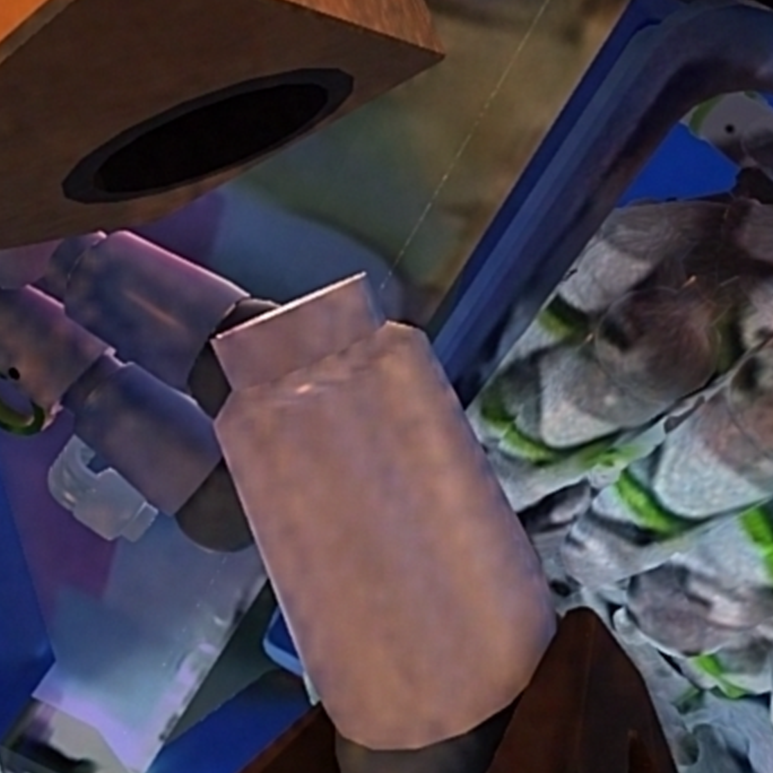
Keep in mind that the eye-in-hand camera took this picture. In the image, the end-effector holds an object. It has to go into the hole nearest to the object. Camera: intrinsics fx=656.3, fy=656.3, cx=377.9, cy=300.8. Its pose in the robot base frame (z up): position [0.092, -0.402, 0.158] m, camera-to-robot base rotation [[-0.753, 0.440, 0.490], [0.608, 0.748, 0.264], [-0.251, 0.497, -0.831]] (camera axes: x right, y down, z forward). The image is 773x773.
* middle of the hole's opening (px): x=216, y=142
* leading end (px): x=289, y=305
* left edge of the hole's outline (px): x=96, y=189
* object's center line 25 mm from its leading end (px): x=364, y=476
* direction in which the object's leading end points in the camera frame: [-0.39, -0.92, -0.07]
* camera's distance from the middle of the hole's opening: 9.7 cm
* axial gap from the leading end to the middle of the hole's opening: 24.8 mm
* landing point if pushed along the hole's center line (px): x=211, y=130

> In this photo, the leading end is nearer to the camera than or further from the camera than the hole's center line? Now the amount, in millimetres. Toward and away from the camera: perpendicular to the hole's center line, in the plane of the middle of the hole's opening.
6.6 mm nearer

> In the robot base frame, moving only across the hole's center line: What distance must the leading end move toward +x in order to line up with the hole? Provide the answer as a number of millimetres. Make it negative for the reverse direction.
4.0

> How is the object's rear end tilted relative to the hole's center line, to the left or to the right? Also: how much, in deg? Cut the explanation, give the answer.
0°

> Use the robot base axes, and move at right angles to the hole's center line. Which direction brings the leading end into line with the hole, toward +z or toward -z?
-z

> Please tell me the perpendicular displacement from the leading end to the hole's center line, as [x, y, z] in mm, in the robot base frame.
[4.0, 1.1, -5.1]

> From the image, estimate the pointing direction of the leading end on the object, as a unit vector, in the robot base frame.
[-0.14, -0.94, -0.30]
